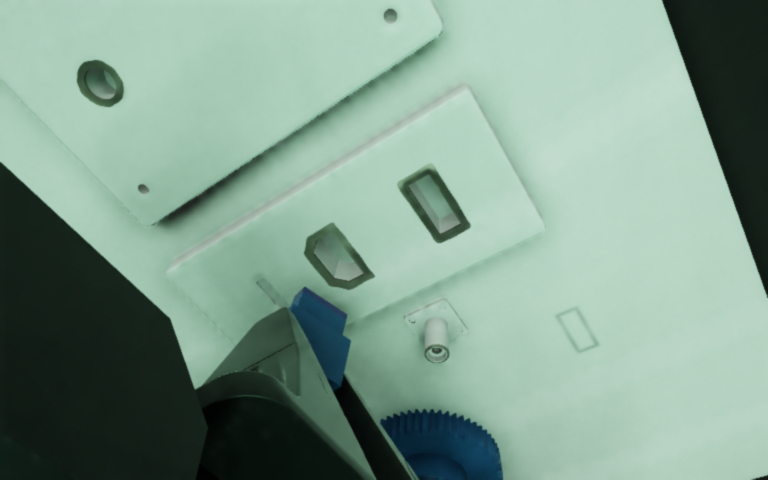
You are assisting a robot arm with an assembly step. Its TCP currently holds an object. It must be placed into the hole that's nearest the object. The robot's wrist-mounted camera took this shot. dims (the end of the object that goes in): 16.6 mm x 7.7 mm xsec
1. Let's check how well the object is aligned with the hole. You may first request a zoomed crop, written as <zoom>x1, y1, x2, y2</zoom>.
<zoom>250, 210, 420, 380</zoom>
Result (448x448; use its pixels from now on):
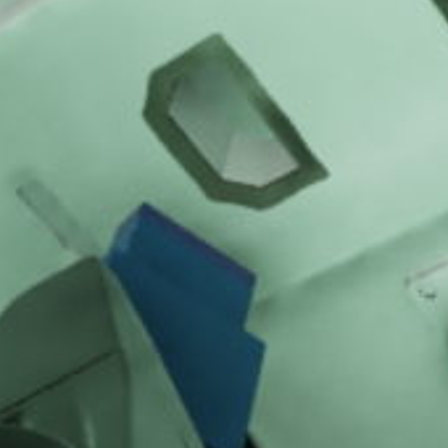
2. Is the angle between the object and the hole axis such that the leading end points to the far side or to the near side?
Near side
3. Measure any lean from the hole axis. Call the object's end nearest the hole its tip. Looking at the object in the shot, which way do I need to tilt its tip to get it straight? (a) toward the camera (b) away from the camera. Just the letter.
b
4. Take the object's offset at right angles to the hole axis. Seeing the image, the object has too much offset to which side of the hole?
The left
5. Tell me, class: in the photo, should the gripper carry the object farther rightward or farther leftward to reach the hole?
It should carry it farther rightward.
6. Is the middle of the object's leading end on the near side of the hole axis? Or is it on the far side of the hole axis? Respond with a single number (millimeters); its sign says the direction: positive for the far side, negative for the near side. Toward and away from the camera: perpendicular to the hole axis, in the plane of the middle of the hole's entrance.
10.4
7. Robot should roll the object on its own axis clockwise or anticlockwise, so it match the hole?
clockwise
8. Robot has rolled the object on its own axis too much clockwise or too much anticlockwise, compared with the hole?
anticlockwise
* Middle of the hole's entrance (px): [225, 131]
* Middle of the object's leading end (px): [183, 255]
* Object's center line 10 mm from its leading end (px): [163, 318]
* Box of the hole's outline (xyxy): [168, 63, 294, 190]
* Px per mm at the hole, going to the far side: 6.8
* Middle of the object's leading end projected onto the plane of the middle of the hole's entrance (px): [201, 196]
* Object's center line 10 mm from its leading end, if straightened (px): [166, 311]
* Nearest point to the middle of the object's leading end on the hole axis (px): [208, 189]
